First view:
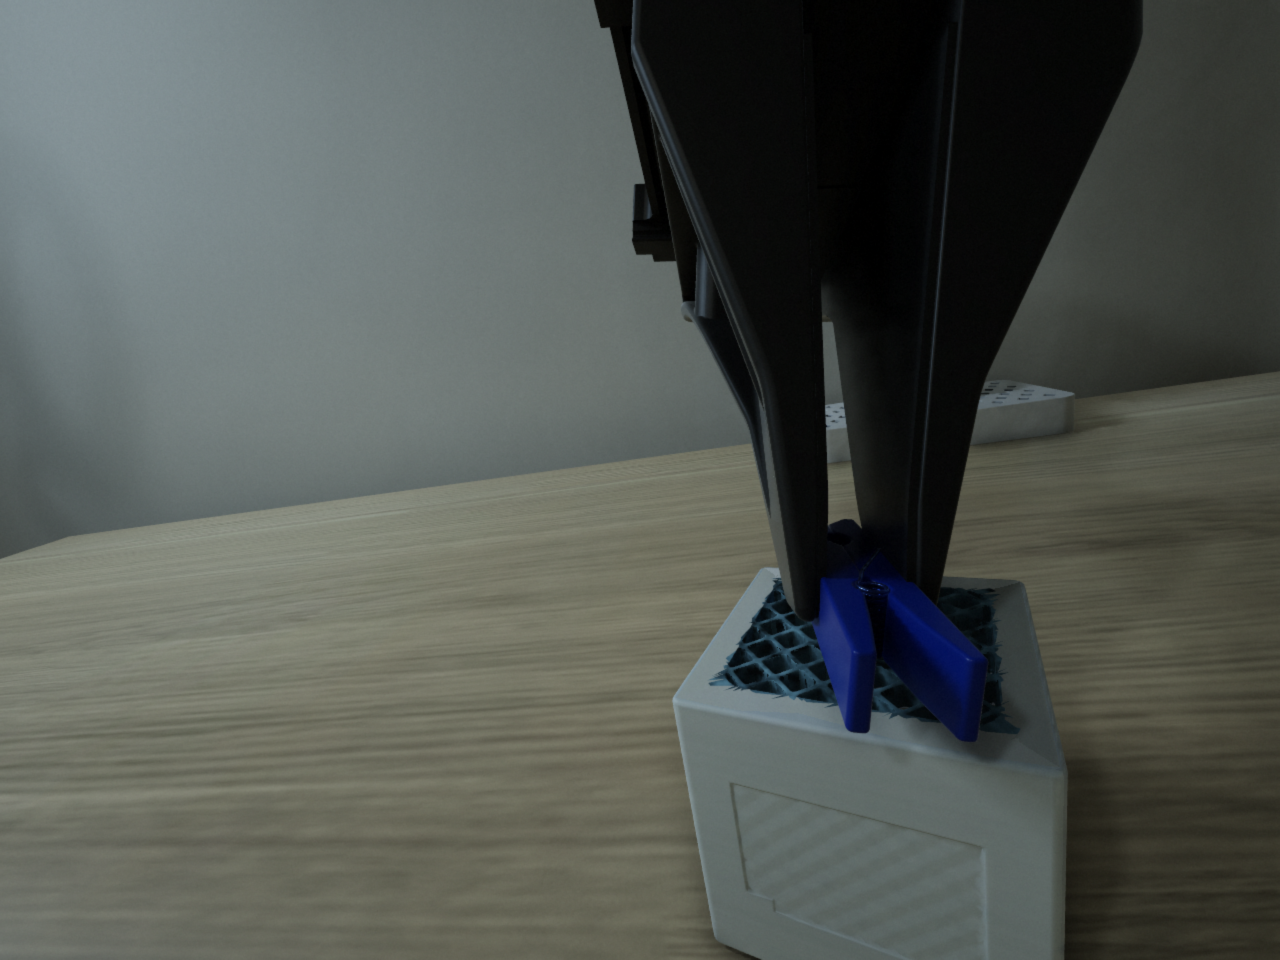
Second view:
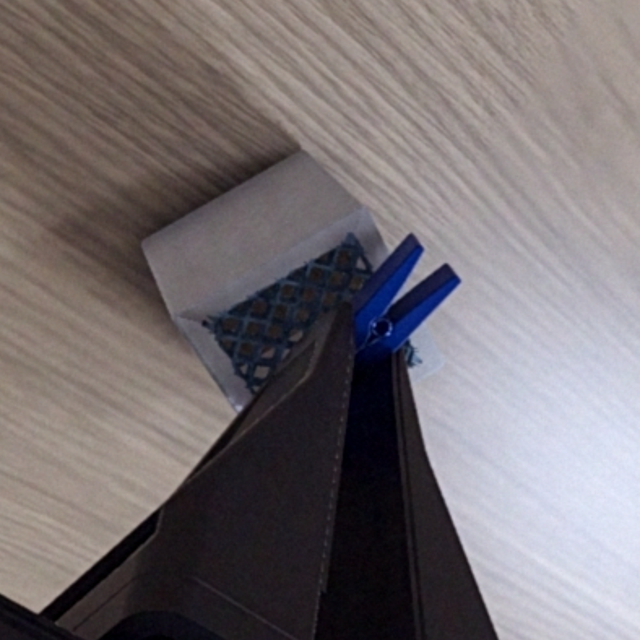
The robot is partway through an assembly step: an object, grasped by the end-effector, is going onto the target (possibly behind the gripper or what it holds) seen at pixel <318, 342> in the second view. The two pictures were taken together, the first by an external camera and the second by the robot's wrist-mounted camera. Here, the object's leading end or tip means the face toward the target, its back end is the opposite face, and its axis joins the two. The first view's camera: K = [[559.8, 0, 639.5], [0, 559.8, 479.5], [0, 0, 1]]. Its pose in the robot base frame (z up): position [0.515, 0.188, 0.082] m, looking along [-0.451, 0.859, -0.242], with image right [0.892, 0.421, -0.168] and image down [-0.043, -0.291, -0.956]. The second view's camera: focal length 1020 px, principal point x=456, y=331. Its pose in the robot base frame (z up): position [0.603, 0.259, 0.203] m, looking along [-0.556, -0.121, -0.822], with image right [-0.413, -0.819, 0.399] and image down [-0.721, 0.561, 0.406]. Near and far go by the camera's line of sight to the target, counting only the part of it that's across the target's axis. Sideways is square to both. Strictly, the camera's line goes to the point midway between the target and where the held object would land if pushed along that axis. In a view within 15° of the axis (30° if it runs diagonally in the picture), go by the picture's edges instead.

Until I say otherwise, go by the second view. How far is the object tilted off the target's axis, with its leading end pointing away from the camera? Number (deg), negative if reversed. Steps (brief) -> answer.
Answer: Leading end at x=349, y=340
10 mm back along its center line: x=357, y=362
If it were straight, that would be at x=367, y=363
The difference has a component of 6.7 px towards the camera
At about 4.87 px/mm, that's 6.7 / 4.87 = 1.4 mm
Its back end leans asin(1.4 / 10) = 8° that way, so its leading end points away from the camera
Answer: +8
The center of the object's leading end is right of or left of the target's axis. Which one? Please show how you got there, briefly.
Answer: Leading end at x=349, y=340, target at x=318, y=342
Gap along the axis ≈ 4.1 mm
Pushed straight on, it lands at x=342, y=330
Its miss has a component of 26.1 px right
Scale that way ≈ 5.45 px/mm
Offset = 26.1 / 5.45 = 4.8 mm
Answer: right
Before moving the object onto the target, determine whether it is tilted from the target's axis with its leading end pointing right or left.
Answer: right
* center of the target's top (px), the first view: x=861, y=635
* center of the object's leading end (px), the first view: x=849, y=625
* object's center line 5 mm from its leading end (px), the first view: x=852, y=587
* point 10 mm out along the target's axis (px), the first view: x=856, y=565
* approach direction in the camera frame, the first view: [0.17, 0.96, 0.24]
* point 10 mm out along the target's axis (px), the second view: x=334, y=366
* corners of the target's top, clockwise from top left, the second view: x=168, y=316, x=365, y=200, x=448, y=364, x=275, y=472
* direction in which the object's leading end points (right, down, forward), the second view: [-0.24, -0.37, 0.90]
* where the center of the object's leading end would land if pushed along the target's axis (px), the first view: x=852, y=654
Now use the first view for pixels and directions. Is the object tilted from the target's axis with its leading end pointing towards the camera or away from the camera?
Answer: towards
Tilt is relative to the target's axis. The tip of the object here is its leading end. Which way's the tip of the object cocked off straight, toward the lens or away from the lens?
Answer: Toward
